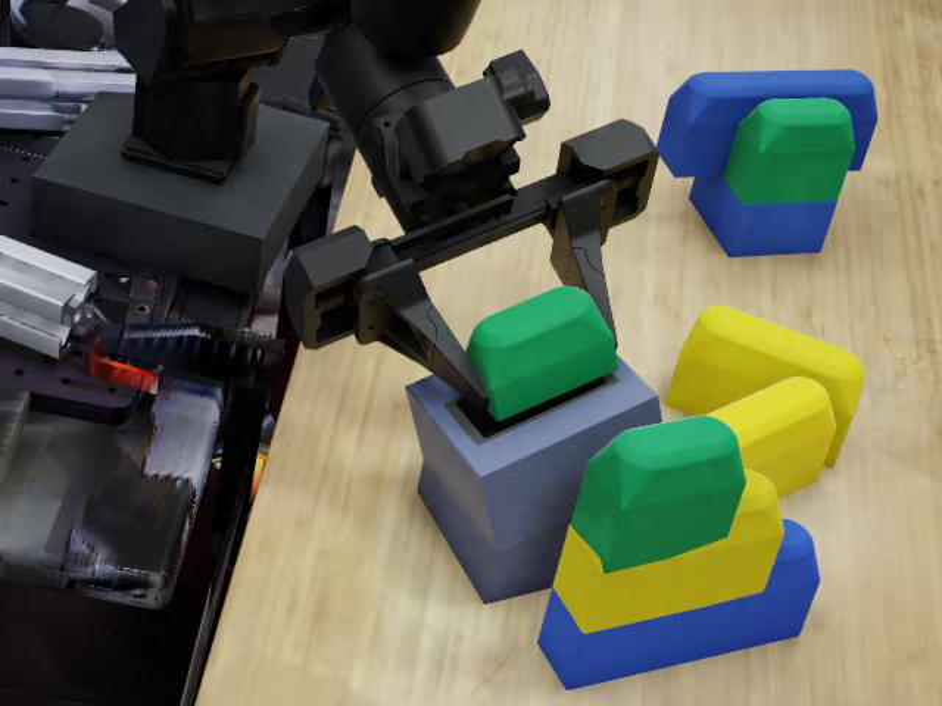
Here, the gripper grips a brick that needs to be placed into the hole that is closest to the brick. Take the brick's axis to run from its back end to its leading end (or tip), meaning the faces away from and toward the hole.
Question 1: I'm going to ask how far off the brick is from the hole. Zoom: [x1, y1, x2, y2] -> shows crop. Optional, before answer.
[330, 220, 640, 530]
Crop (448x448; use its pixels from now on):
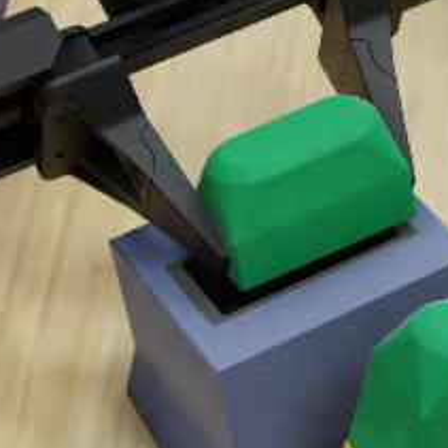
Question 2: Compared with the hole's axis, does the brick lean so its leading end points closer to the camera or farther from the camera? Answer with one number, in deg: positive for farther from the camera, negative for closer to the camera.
-1
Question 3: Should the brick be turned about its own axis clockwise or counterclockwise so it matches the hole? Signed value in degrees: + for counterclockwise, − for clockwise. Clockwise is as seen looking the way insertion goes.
1
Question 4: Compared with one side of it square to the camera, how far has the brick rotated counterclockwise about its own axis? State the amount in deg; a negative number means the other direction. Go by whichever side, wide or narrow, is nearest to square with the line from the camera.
20
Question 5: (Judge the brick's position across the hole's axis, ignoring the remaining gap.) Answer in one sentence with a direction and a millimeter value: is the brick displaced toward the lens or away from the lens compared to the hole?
It is displaced 4 mm away from the lens.
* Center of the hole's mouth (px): (290, 249)
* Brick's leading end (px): (309, 229)
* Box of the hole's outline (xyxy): [180, 185, 401, 316]
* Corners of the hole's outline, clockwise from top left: (180, 264), (354, 185), (401, 234), (223, 316)
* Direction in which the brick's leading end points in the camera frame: [0.18, 0.80, 0.58]
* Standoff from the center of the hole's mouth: 4 mm
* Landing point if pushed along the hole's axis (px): (310, 238)
